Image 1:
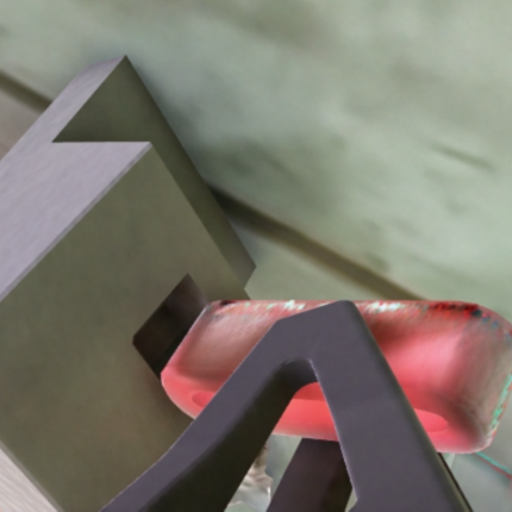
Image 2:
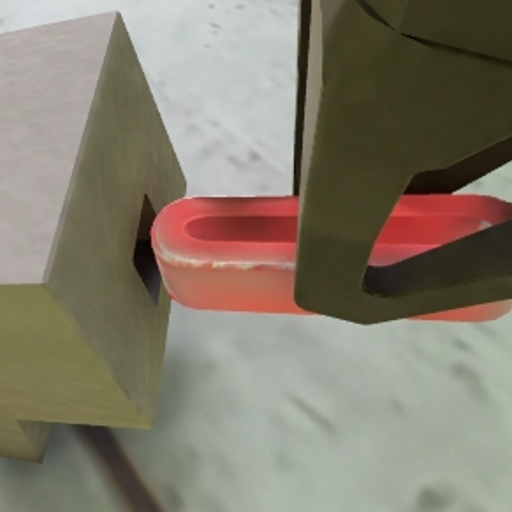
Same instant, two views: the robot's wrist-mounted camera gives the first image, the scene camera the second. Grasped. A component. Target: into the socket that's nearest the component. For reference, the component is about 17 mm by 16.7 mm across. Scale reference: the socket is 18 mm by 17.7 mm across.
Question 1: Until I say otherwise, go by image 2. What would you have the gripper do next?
Swing the component's back end 3° up in the image and 6° toward the camera, pivoting on its leading end. Move the component 4 mm away from the camera. Then push it straight in.

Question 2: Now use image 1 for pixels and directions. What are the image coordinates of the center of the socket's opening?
[183, 339]

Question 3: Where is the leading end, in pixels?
[189, 364]

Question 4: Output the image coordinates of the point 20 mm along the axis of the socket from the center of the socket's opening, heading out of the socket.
[257, 353]

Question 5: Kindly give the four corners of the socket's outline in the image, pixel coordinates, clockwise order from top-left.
[188, 272], [232, 338], [178, 405], [129, 340]

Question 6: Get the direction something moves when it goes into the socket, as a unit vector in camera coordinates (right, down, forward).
[-0.74, -0.05, 0.67]

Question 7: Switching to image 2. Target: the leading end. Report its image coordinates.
[157, 251]

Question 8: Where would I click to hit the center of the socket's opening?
[151, 249]

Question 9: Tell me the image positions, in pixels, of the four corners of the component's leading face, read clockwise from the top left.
[153, 207], [166, 253], [161, 292], [147, 249]

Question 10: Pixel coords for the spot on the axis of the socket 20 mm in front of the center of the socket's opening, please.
[246, 245]

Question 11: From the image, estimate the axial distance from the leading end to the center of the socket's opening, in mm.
3 mm

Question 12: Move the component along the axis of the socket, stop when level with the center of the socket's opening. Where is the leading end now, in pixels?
[144, 251]

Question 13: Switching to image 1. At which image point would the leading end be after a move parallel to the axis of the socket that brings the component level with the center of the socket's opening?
[180, 362]

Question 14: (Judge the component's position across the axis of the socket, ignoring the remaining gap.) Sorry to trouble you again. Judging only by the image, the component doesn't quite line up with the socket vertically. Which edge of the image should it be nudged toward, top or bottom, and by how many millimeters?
Top, 4 mm

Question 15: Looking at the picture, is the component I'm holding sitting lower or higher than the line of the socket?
lower

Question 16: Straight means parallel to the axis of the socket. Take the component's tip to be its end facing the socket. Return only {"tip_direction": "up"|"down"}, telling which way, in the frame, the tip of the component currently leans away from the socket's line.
{"tip_direction": "down"}

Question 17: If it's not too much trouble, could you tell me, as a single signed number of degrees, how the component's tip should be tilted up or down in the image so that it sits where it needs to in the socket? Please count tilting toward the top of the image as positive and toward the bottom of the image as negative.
+6°
